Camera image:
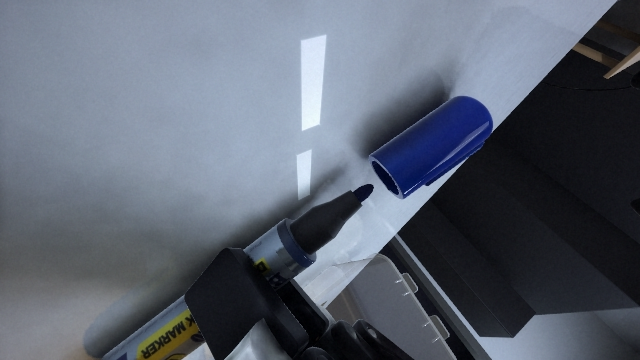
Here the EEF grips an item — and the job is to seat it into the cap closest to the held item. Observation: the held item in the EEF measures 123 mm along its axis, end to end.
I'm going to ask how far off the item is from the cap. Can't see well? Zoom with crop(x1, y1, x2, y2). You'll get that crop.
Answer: crop(320, 140, 440, 260)
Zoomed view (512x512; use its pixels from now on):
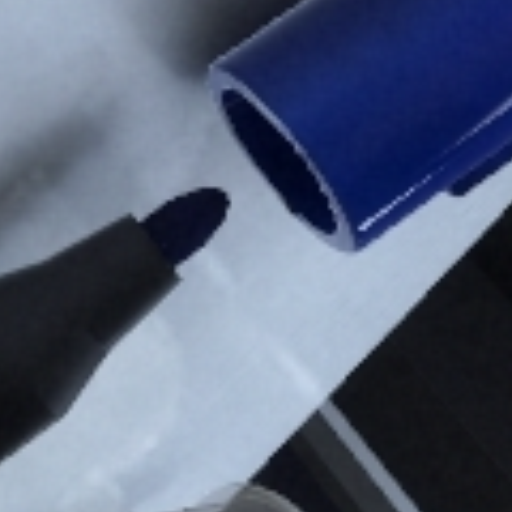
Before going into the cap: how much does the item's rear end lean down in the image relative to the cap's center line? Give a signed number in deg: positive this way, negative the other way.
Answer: 1
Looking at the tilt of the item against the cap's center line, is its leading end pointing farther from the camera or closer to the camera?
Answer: closer
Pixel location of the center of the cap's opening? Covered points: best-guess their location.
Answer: (277, 161)
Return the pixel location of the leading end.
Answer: (227, 192)
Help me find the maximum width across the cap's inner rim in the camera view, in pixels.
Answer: 182 px
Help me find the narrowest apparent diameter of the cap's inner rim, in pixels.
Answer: 41 px
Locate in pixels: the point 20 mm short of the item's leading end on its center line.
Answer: (26, 342)
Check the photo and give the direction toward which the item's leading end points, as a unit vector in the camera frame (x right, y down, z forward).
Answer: [0.79, -0.61, -0.08]
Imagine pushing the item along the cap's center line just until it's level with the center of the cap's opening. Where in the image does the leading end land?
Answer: (267, 163)
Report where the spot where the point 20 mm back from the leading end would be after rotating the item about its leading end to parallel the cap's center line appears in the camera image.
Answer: (21, 339)
